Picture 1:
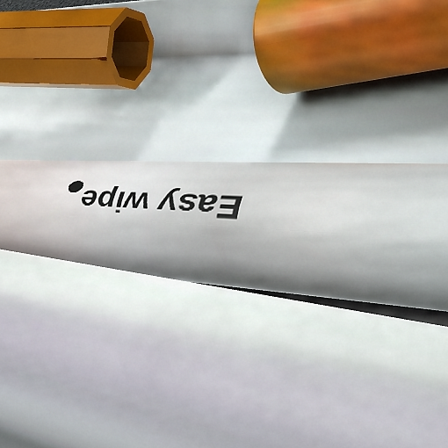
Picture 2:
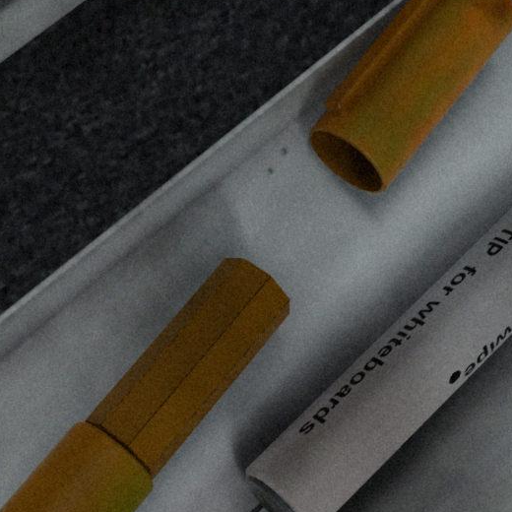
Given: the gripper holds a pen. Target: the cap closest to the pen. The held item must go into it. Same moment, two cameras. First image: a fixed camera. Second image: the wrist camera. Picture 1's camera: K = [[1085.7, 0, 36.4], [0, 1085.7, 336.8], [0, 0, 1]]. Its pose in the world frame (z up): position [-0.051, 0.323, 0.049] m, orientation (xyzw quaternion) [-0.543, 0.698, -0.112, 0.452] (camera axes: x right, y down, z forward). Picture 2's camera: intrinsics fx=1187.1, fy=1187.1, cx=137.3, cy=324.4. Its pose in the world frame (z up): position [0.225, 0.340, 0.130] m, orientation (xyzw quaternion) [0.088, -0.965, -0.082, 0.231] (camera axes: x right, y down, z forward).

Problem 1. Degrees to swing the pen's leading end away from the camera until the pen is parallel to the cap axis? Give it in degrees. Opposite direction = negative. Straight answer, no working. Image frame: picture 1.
0
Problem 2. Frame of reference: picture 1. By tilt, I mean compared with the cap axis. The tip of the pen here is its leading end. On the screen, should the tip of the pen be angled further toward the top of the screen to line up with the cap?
Yes
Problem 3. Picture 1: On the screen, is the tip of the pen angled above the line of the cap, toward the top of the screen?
No
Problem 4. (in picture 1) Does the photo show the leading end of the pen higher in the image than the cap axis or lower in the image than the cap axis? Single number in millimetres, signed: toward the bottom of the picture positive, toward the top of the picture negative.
-3
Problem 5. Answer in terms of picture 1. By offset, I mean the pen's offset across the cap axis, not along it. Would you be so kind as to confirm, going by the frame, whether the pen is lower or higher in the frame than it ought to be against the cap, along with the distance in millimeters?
Higher, 3 mm
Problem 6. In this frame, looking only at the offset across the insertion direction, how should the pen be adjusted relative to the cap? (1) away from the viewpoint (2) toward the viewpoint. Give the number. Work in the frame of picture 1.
1
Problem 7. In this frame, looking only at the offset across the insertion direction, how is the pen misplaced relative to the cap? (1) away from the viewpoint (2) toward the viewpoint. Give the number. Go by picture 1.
2
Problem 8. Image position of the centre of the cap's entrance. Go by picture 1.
x=280, y=40
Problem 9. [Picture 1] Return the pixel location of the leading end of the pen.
x=130, y=49
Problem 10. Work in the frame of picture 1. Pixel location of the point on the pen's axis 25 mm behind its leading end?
x=21, y=49
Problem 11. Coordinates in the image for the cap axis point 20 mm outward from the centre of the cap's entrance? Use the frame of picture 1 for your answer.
x=174, y=60
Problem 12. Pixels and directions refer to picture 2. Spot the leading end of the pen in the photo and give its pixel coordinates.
x=257, y=286
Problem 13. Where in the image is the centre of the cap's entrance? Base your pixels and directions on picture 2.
x=346, y=161
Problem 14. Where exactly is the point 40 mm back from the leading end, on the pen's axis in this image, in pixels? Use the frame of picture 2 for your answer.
x=99, y=472
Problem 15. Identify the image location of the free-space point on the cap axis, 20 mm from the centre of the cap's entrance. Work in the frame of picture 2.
x=271, y=250
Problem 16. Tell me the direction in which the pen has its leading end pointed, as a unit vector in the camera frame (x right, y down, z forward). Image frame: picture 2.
[0.63, -0.72, 0.29]
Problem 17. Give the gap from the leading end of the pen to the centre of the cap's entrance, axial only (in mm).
27 mm
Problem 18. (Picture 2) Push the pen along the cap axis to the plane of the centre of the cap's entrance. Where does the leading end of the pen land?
x=359, y=163
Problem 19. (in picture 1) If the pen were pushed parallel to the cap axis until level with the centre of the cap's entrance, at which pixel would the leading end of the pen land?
x=270, y=20
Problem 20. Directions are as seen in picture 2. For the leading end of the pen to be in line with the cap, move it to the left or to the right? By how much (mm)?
Left, 2 mm
